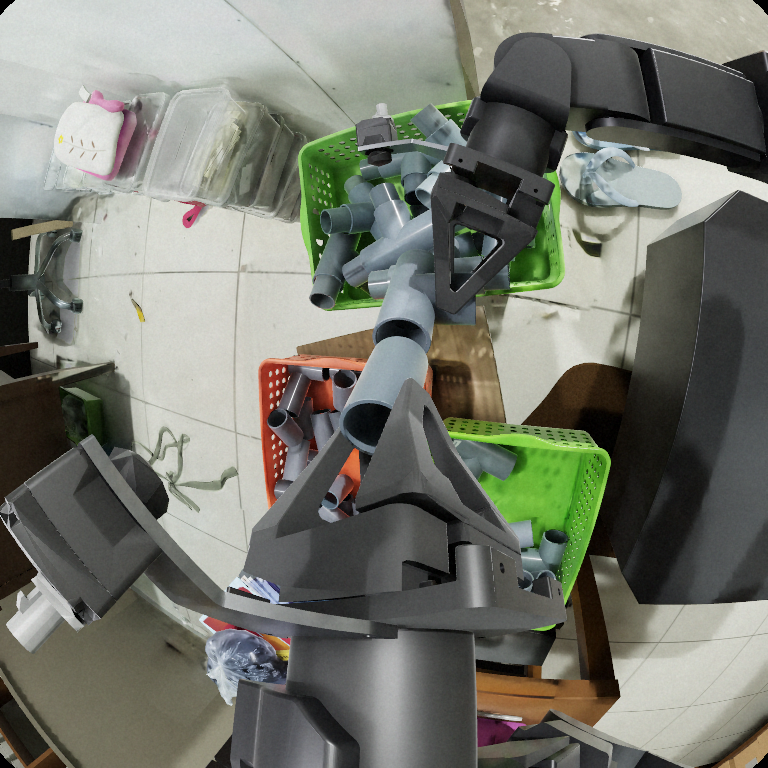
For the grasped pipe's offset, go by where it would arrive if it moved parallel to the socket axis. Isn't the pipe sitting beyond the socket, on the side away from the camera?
No

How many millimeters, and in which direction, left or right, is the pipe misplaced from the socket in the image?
1.8 mm, right

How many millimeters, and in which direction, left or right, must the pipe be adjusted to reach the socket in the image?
1.8 mm, left

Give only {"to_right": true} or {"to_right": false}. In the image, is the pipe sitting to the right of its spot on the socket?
{"to_right": true}

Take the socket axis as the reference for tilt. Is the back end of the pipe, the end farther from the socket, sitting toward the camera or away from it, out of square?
Toward the camera

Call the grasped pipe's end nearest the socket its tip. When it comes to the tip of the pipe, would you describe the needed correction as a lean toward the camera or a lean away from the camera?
Toward

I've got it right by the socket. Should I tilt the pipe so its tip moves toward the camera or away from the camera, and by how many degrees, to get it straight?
Tip toward the camera, 14°

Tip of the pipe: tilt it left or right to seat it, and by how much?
Left by 4°
